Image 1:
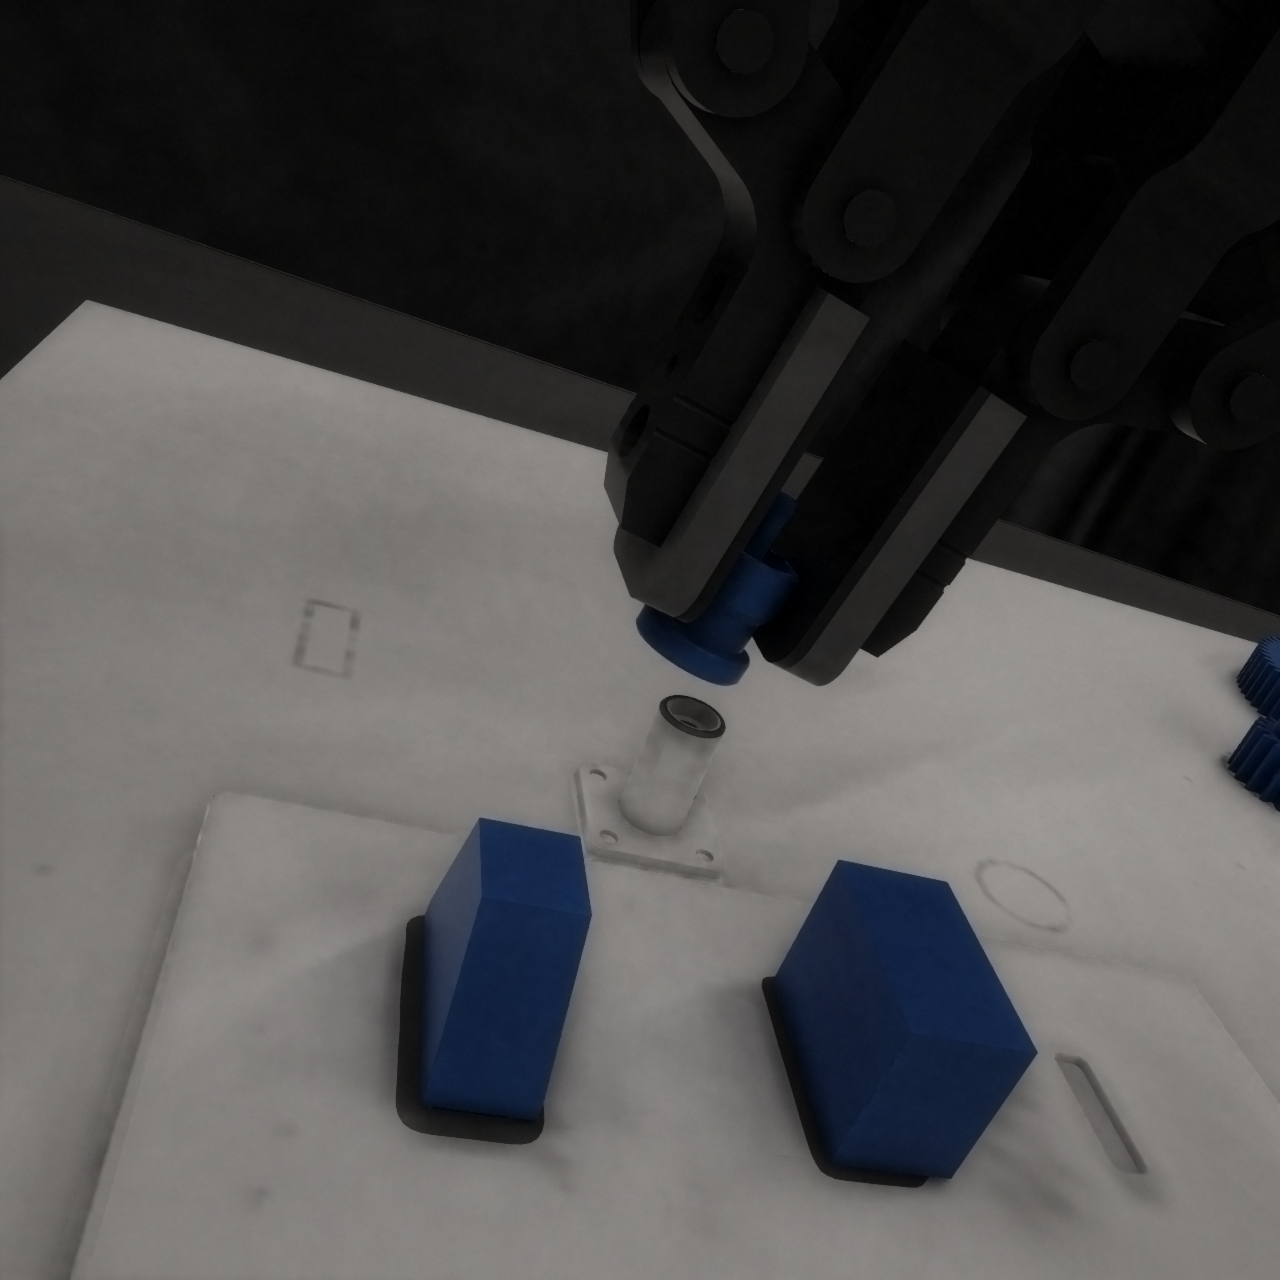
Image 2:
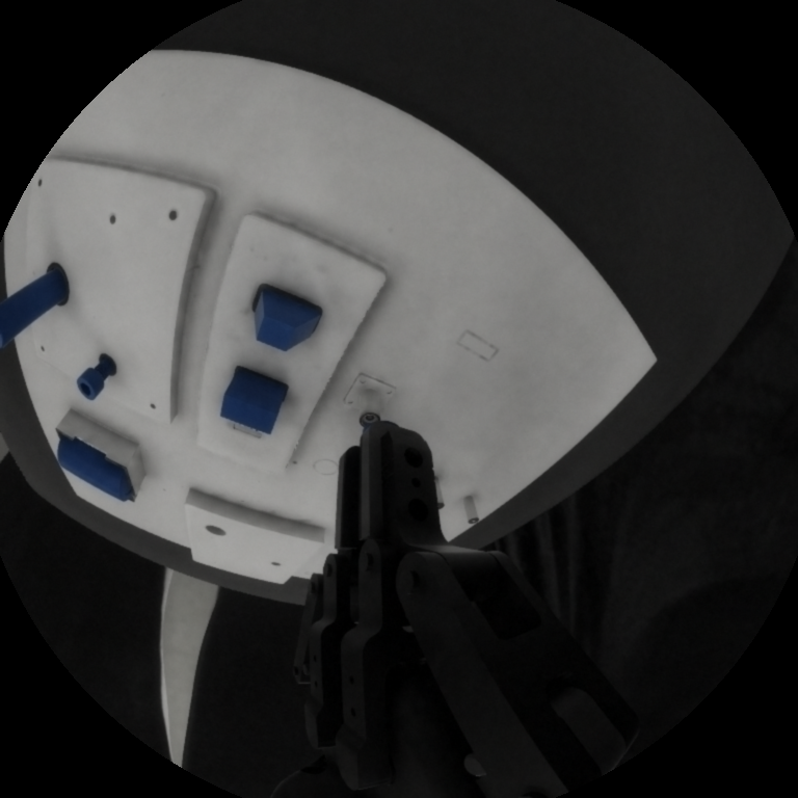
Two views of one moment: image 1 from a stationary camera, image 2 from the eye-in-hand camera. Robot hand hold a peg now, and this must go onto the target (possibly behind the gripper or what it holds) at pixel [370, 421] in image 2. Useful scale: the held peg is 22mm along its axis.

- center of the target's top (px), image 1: [693, 713]
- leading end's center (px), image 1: [685, 653]
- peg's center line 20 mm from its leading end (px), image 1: [775, 510]
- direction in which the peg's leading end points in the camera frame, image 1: [-0.51, 0.82, 0.28]
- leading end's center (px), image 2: [381, 430]
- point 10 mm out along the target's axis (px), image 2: [370, 440]
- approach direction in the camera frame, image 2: [-0.09, -0.63, 0.77]
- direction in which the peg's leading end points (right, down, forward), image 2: [-0.07, -0.79, 0.61]
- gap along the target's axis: 5.9 mm
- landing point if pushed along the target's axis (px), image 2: [380, 419]
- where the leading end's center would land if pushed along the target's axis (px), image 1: [668, 694]

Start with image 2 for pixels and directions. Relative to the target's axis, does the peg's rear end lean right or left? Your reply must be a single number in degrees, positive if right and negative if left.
-1

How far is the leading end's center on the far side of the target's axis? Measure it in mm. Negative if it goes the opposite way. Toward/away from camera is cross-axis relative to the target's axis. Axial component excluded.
-0.8

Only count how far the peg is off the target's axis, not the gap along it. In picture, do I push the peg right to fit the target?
No

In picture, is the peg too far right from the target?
Yes

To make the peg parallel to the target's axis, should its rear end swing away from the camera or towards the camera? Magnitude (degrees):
towards, 13 deg

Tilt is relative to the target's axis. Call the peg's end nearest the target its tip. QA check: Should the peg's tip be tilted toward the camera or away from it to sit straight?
The tip should be tilted 13° away from the camera.

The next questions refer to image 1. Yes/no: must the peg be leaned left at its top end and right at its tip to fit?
yes

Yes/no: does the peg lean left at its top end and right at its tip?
no
